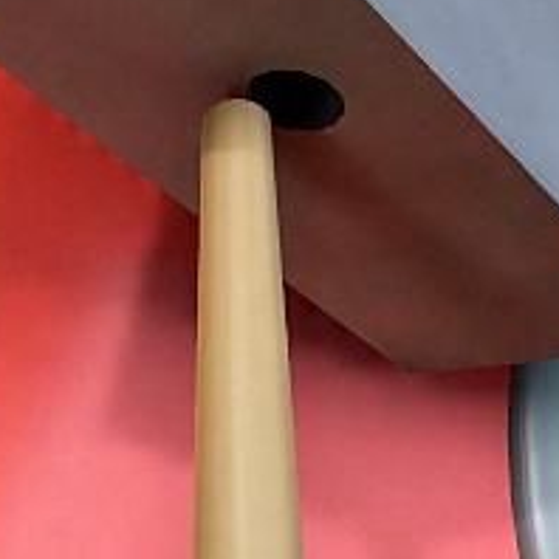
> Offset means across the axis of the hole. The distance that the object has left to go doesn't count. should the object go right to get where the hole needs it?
yes
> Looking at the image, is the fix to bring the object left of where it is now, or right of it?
The fix is to bring it right.
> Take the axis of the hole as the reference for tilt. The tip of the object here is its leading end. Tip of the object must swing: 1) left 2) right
2
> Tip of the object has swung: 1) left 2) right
1
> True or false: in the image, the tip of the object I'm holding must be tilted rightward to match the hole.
True
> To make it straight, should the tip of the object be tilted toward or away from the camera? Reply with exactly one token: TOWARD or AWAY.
TOWARD
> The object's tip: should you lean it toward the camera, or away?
toward
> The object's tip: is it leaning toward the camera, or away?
away
